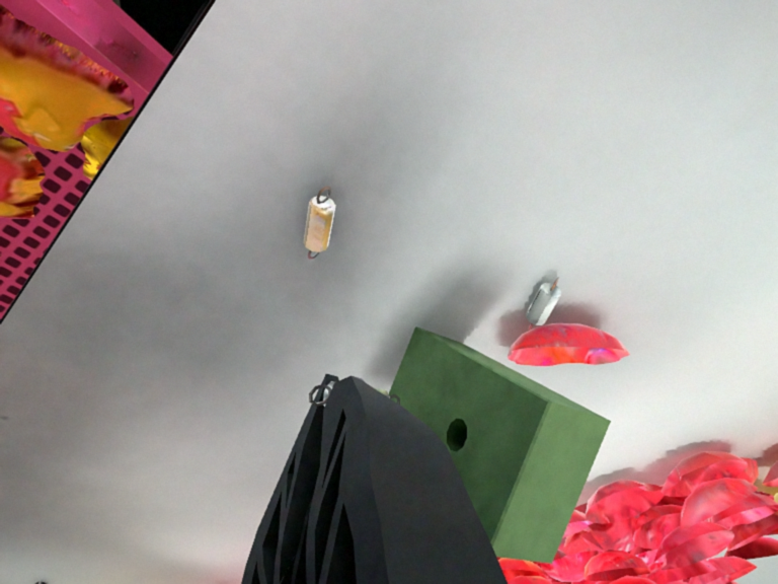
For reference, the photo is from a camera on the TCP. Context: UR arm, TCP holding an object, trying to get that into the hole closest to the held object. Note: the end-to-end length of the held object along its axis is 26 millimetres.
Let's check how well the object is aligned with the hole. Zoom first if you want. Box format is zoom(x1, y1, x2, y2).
zoom(270, 260, 530, 520)
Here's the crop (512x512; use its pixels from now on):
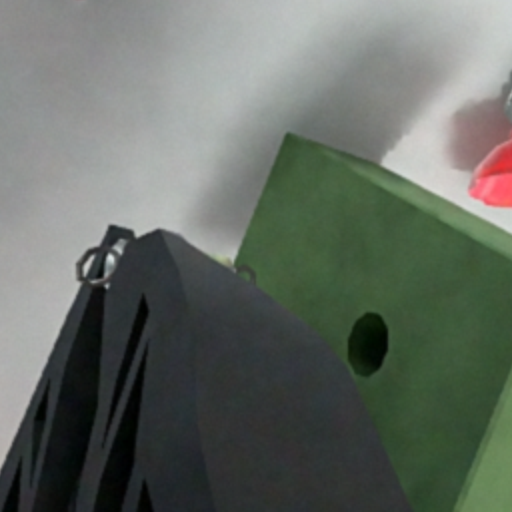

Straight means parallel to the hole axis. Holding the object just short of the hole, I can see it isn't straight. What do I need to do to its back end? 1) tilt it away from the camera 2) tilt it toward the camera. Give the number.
1

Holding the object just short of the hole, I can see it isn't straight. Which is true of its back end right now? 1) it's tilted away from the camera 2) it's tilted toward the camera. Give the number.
2

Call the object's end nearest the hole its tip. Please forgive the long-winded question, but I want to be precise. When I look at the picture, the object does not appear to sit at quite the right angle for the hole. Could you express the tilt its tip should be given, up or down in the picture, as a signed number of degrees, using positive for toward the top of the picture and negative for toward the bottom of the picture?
-6.2°

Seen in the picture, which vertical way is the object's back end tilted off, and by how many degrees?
Down, 6.2°
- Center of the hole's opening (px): [367, 344]
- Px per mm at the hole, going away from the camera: 4.2
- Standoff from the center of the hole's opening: 25 mm

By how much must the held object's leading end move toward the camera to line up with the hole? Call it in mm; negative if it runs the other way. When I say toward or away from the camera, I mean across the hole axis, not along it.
-6

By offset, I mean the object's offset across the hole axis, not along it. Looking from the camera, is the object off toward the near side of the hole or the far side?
Near side
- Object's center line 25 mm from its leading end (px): [86, 265]
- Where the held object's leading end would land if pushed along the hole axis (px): [398, 325]
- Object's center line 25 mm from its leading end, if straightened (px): [84, 241]
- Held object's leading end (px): [255, 287]
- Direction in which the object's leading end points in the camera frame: [0.82, 0.23, 0.53]
